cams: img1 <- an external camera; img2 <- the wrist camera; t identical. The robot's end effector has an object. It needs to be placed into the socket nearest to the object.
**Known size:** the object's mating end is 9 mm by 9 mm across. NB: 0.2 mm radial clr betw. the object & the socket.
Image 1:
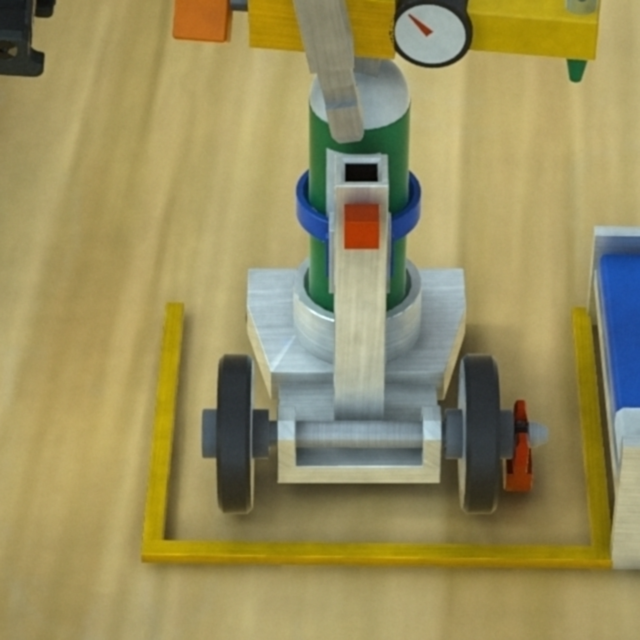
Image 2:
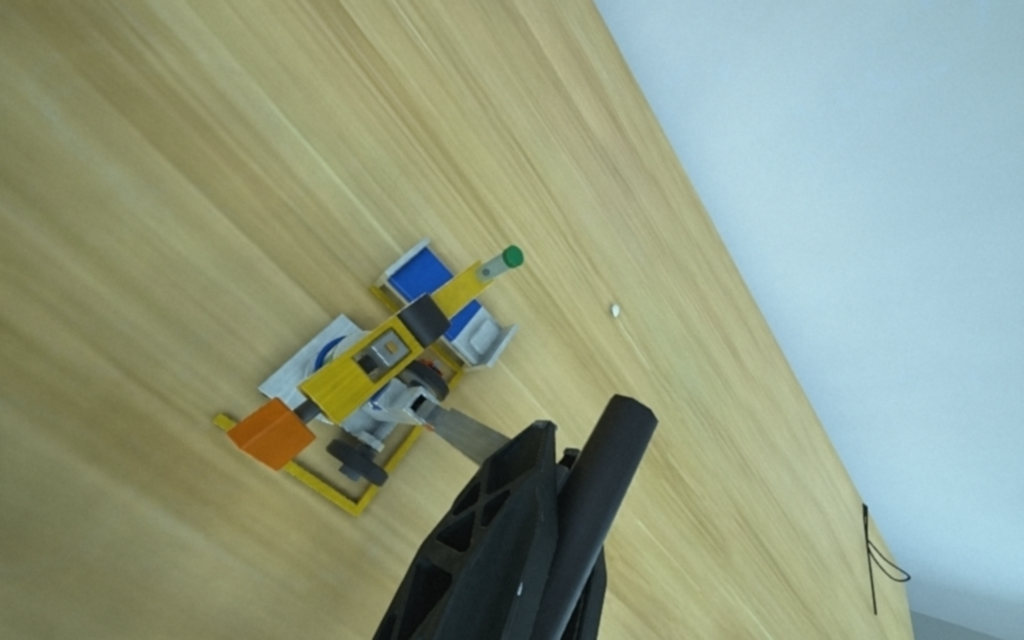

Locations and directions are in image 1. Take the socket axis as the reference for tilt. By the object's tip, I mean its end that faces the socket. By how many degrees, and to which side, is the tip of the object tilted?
10° to the right
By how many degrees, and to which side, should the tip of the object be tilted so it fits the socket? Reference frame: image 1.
10° to the left
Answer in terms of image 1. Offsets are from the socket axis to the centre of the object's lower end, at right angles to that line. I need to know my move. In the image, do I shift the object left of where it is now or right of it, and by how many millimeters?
Right of it, 3.4 mm
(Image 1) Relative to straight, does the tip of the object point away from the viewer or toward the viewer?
away
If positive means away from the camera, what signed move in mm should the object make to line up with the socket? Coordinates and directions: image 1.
-1.3 mm
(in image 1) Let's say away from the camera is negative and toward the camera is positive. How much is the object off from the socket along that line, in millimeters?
-1.3 mm
